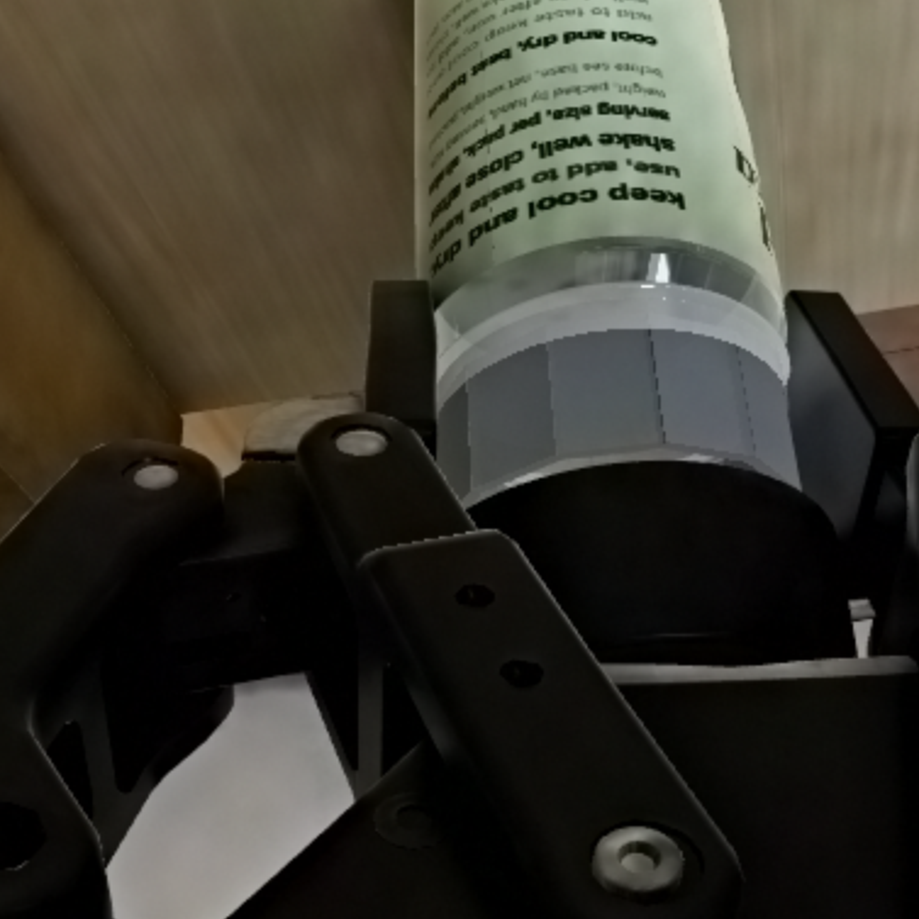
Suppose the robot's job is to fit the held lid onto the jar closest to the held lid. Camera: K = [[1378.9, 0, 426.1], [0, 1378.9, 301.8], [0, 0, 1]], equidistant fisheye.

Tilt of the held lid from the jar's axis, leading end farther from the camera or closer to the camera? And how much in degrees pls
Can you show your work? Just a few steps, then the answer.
If it were straight, the held lid would be seen about 66° from end-on
It's seen about 62° from end-on
Its back end leans 66 - 62 = 4° closer to the camera, so its leading end points farther from the camera
Answer: farther, 4°
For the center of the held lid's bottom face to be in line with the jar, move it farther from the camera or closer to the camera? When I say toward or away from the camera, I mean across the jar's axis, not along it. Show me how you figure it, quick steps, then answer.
Leading end at [624, 579], jar at [622, 535]
Gap along the axis ≈ 6.4 mm
Pushed straight on, it lands at [619, 528]
Its miss has a component of 7.5 px closer to the camera
Scale that way ≈ 3.79 px/mm
Offset = 7.5 / 3.79 = 2.0 mm
Answer: farther
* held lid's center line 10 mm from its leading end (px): [631, 658]
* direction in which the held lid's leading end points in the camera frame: [-0.01, -0.76, 0.65]
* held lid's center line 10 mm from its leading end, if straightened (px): [632, 661]
